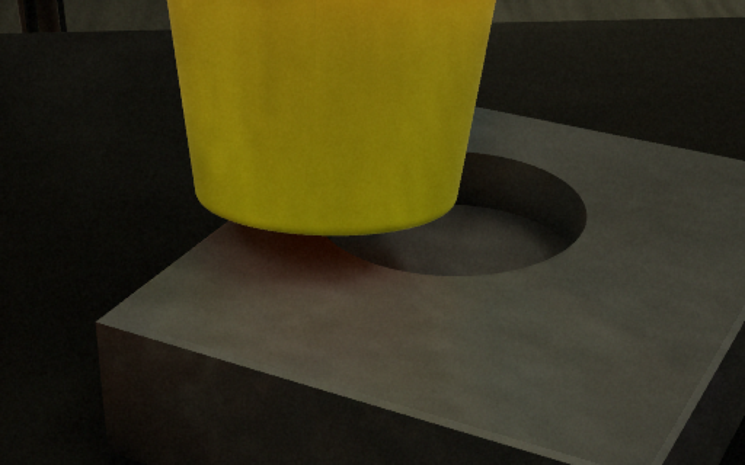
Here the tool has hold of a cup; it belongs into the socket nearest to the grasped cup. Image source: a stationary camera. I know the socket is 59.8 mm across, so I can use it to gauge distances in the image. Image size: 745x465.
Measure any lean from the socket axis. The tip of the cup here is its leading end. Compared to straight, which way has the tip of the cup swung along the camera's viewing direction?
Toward the camera
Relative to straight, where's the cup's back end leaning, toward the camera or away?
It's leaning away from the camera.
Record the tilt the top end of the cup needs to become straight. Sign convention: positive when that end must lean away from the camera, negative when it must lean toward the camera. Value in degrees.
-11°
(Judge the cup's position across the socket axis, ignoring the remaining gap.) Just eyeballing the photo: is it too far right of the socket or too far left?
It's too far left.
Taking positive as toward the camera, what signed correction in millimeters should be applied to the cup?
-7.7 mm
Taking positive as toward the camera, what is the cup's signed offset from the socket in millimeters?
+7.7 mm
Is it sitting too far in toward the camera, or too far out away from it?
Too far in toward the camera
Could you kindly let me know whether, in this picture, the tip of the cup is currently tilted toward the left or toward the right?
The tip is tilted toward the left.
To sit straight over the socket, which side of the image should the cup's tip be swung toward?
Right
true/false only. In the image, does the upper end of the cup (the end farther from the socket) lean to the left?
false
